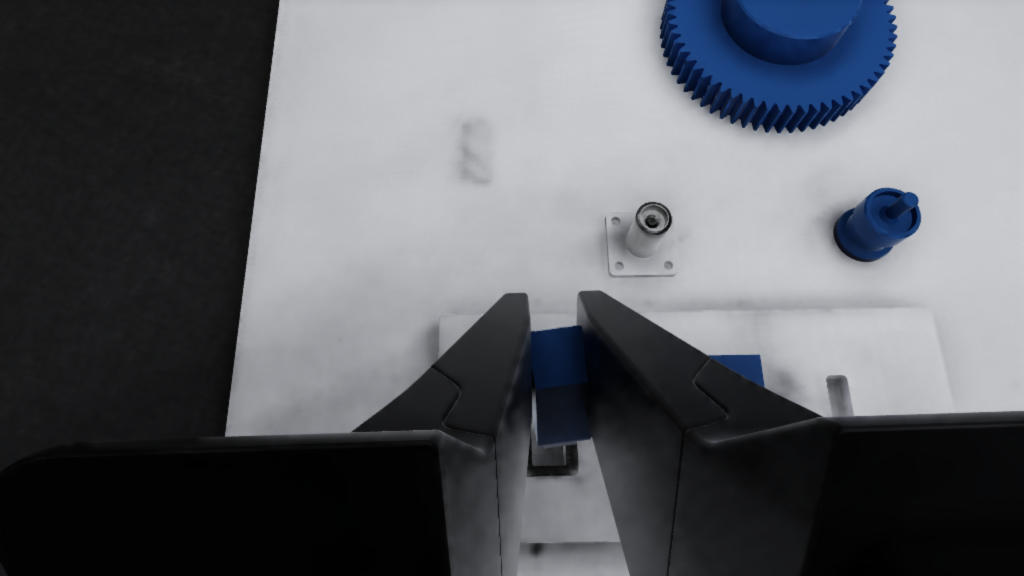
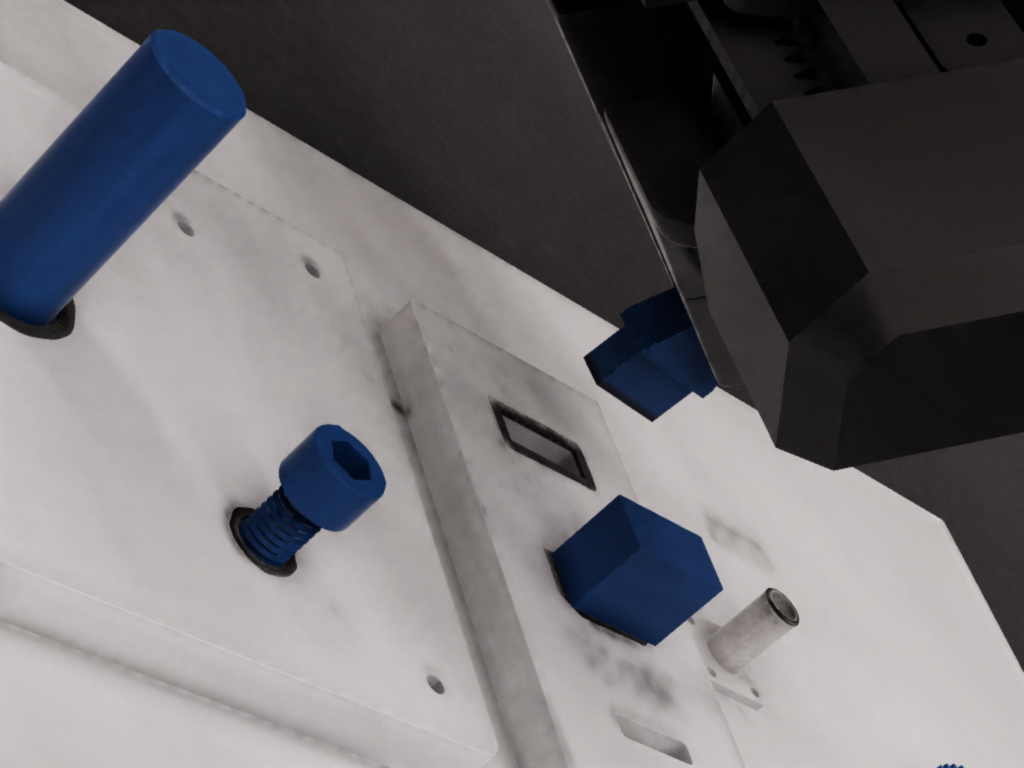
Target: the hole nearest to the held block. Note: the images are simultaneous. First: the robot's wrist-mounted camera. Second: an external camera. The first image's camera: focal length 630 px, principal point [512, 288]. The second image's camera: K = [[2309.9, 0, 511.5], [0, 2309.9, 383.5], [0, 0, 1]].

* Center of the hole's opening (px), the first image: [547, 420]
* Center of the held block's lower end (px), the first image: [552, 400]
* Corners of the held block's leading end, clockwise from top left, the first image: [529, 358], [561, 354], [576, 444], [542, 448]
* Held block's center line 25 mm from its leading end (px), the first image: [558, 359]
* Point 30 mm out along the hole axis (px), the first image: [556, 401]
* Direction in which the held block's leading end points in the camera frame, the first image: [0.02, 0.43, 0.90]
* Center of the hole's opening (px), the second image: [543, 444]
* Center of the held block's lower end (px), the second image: [618, 390]
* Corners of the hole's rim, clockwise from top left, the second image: [499, 409], [574, 449], [586, 479], [511, 440]
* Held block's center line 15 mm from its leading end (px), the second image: [685, 339]
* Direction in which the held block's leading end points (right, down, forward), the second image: [-0.76, 0.59, 0.29]
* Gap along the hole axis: 16.8 mm
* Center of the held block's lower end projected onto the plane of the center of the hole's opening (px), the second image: [551, 449]
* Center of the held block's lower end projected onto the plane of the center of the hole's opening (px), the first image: [548, 411]
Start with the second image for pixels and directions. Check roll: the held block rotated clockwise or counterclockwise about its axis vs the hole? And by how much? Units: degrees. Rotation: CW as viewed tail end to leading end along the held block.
Counterclockwise, 6.8°
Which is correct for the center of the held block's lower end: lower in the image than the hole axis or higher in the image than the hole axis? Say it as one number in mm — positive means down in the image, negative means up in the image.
1.6
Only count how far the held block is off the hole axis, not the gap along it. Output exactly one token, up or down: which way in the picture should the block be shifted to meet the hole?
up
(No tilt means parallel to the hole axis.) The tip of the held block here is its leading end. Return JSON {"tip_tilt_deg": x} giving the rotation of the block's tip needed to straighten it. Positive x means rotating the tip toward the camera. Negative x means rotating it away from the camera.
{"tip_tilt_deg": -5.2}
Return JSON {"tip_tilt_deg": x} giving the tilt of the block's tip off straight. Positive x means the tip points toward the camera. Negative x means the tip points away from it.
{"tip_tilt_deg": 5.2}
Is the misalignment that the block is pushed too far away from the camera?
Yes
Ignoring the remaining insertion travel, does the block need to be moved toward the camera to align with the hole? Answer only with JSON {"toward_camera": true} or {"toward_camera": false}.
{"toward_camera": true}
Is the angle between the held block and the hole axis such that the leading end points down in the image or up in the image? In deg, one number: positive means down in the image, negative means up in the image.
-4.6
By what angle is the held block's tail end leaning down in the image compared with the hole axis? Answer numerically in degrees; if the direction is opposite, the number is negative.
4.6
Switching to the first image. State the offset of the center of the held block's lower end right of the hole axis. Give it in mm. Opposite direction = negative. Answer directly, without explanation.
0.1
